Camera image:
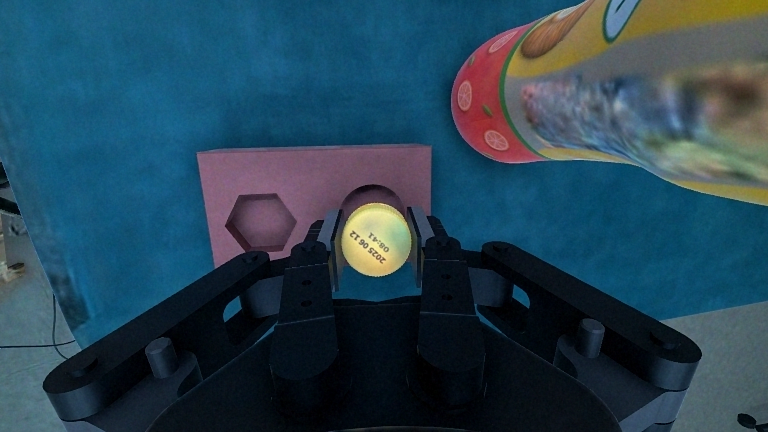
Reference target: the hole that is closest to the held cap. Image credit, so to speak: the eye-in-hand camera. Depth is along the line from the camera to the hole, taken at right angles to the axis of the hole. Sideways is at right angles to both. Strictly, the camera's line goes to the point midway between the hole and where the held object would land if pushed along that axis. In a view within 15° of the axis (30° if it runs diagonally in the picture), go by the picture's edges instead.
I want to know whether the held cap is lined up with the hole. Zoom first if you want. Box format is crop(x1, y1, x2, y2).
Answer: crop(300, 120, 460, 280)
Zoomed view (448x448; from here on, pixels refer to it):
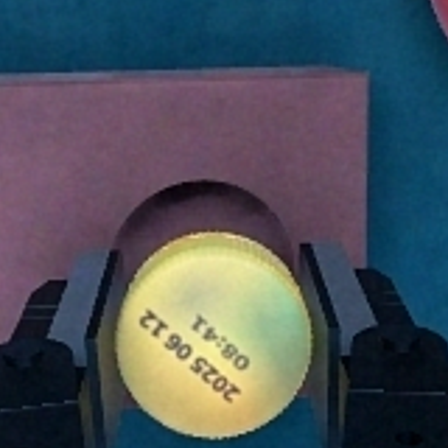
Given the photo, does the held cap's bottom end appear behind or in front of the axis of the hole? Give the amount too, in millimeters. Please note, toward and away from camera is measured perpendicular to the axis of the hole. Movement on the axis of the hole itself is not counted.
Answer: Behind, 4.0 mm
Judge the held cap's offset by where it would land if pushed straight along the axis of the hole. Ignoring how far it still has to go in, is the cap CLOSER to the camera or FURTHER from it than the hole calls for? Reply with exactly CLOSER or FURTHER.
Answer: FURTHER
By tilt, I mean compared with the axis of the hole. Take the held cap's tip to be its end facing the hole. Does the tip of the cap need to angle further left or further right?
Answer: Further left
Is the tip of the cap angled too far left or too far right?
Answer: Too far right
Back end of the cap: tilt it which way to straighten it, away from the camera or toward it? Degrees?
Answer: Away from the camera, 8°
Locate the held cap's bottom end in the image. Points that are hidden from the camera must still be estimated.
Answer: (213, 322)
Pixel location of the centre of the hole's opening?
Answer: (202, 273)
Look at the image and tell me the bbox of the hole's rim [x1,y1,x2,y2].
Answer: [107, 180, 294, 361]
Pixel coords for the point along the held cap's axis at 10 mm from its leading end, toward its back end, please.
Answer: (213, 335)
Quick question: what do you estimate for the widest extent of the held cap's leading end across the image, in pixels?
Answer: 183 px
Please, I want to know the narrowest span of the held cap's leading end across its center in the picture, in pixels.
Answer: 178 px
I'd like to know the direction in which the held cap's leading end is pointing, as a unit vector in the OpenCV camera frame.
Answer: [-0.03, -0.16, 0.99]
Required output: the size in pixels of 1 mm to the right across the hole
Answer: 5.4
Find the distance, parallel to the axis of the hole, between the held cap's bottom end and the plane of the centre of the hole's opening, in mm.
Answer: 16.3 mm
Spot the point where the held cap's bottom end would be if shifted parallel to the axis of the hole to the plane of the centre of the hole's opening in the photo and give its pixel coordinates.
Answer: (203, 295)
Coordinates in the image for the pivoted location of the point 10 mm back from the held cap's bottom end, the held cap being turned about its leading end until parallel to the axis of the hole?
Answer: (221, 341)
